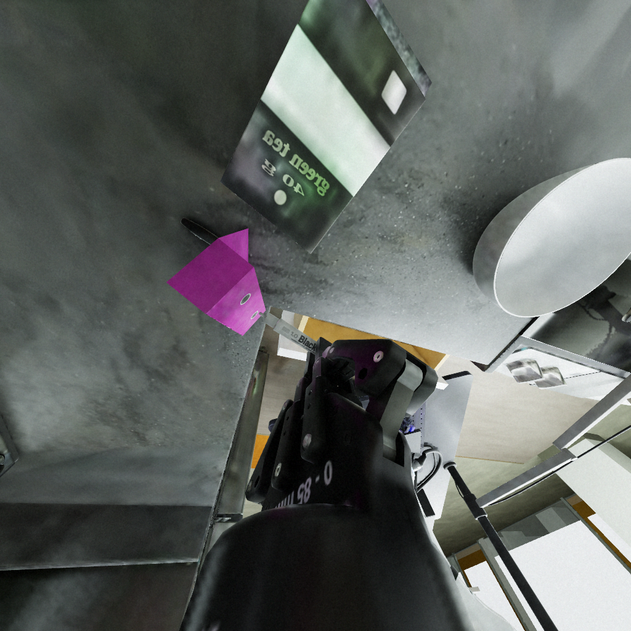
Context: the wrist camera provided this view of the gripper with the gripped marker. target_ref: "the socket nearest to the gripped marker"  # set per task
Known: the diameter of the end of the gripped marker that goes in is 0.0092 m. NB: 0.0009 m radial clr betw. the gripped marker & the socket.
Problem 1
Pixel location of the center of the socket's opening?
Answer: (245, 299)

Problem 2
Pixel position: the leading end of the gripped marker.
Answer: (259, 312)

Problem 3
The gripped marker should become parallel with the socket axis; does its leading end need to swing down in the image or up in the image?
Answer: up

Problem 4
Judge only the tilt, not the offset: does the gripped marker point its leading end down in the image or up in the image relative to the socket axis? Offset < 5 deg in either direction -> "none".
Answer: down

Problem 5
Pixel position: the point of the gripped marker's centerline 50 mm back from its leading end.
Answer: (307, 343)

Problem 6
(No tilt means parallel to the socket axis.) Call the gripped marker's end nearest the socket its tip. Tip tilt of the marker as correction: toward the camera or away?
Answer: As correction, the tip should be tilted 9° away from the camera.

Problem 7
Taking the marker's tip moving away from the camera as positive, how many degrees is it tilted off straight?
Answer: -9°

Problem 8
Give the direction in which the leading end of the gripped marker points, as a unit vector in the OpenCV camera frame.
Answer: [-0.82, -0.55, -0.19]

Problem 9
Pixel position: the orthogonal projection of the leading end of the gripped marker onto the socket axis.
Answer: (261, 312)

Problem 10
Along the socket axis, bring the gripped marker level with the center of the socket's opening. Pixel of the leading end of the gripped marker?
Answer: (241, 298)

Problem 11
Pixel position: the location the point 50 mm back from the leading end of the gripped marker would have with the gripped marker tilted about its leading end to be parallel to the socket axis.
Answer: (304, 349)

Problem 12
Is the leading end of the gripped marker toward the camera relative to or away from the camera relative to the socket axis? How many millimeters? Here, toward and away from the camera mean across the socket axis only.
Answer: Unclear from this view: probably between 15.0 mm toward and 3.0 mm toward. A closer look or another angle would help.
